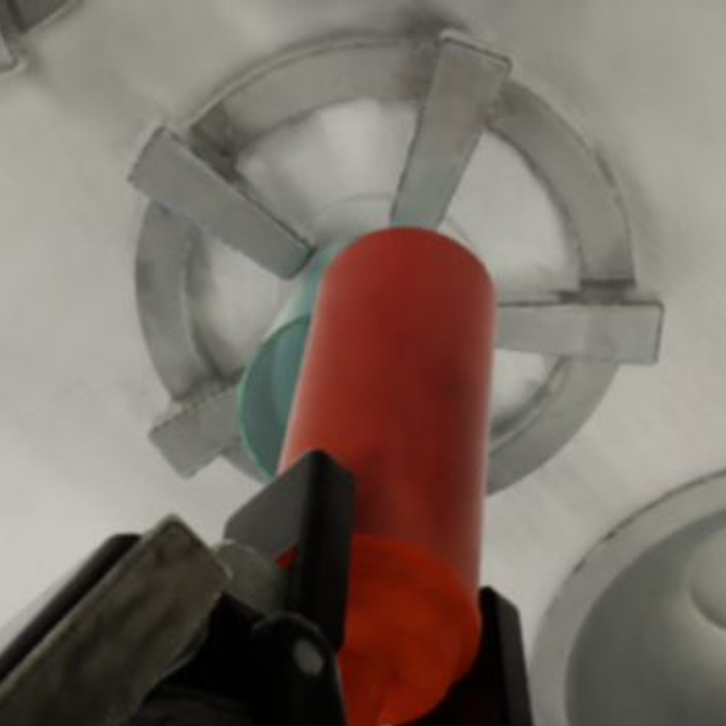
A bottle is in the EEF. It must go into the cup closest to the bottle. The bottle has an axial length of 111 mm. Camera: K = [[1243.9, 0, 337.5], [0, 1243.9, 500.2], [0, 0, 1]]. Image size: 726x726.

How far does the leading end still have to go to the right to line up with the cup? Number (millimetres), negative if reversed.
-8.0
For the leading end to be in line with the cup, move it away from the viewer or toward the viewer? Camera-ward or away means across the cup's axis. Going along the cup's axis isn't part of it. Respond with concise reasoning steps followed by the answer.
Leading end at [407, 302], cup at [349, 417]
Gap along the axis ≈ 9.5 mm
Pushed straight in, it lands at [409, 285]
Its miss has a component of 139.3 px toward the viewer
Scale that way ≈ 4.44 px/mm
Offset = 139.3 / 4.44 = 31.4 mm
=> Away
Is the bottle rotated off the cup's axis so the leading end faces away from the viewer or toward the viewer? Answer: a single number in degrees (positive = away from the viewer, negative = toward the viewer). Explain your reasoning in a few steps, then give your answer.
If it were straight, the bottle would be seen about 21° from end-on
It's seen about 35° from end-on
Its back end leans 35 - 21 = 14° away from the viewer, so its leading end points toward the viewer
=> -14
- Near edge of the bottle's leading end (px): [420, 224]
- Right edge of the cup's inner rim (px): [458, 434]
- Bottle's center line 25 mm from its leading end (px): [396, 381]
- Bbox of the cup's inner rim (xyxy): [242, 314, 458, 510]
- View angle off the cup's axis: 27°
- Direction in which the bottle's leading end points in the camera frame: [0.12, -0.68, 0.72]
